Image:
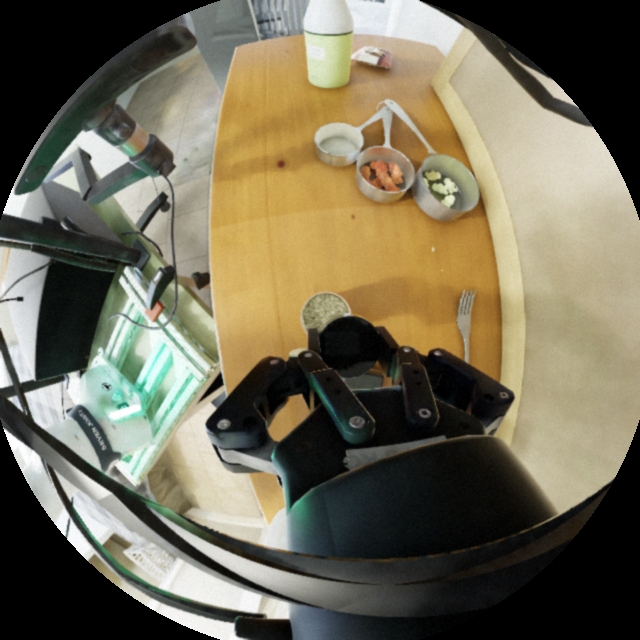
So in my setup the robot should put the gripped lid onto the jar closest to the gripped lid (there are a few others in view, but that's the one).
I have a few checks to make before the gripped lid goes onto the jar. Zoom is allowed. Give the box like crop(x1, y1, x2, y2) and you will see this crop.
crop(260, 270, 400, 410)
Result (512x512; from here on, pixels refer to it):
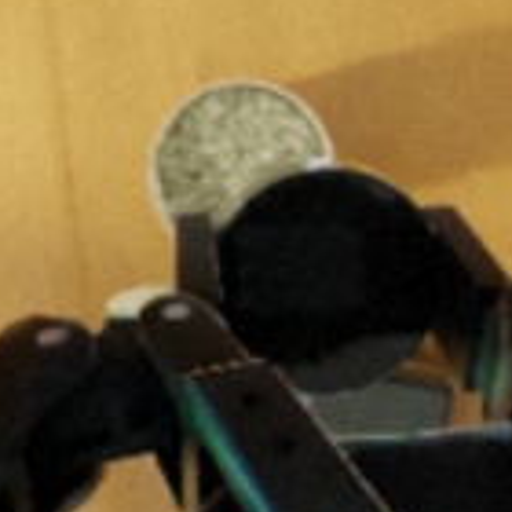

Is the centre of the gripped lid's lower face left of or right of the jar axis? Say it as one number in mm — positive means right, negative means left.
+16

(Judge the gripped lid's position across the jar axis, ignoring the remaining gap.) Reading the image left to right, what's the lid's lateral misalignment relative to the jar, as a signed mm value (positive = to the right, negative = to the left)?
+16 mm

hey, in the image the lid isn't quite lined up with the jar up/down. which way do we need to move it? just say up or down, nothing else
up

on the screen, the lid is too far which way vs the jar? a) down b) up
a

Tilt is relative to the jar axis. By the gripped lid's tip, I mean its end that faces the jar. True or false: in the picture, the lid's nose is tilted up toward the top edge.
True

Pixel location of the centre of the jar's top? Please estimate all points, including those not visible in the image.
(240, 172)

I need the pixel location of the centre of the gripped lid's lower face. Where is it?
(319, 269)

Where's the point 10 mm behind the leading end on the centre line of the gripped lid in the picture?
(326, 283)

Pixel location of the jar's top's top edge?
(240, 88)

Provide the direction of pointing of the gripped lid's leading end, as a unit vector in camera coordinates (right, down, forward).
[-0.03, -0.18, 0.98]

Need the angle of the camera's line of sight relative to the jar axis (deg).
2

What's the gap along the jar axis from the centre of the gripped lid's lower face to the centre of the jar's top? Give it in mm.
Can't tell exactly when looking along the axis: about 4 to 24 mm. A look from the side would help.

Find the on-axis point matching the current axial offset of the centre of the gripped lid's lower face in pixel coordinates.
(240, 175)

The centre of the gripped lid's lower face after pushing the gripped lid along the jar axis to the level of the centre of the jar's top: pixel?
(310, 256)
